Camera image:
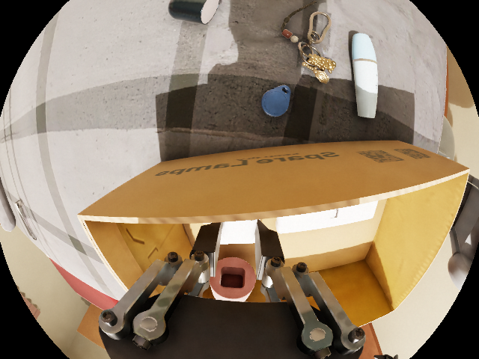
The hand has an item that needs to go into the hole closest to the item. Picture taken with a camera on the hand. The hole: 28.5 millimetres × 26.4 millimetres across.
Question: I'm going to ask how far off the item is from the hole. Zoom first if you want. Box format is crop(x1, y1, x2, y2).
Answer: crop(190, 210, 290, 310)
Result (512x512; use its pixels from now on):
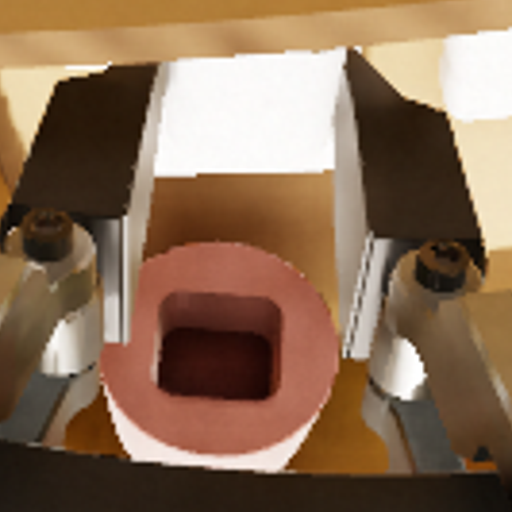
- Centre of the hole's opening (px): (218, 345)
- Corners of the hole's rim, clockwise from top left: (161, 287), (284, 297), (280, 403), (149, 392)
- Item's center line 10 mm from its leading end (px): (252, 69)
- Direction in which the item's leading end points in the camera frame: [-0.07, 0.84, 0.54]
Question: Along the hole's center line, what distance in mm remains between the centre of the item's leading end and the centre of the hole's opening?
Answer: Can't tell exactly at this size: roughly 67 to 88 mm. A closer look would help.
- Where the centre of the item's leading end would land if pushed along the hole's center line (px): (227, 269)
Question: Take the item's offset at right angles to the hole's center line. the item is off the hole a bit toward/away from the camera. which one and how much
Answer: away, 19.7 mm
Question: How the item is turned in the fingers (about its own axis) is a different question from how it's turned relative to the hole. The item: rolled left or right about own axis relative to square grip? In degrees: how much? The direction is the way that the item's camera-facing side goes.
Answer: Right, 1.0 deg
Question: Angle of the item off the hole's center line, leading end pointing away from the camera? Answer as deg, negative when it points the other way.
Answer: -5.6
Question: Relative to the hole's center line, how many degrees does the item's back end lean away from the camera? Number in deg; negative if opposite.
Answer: 5.6
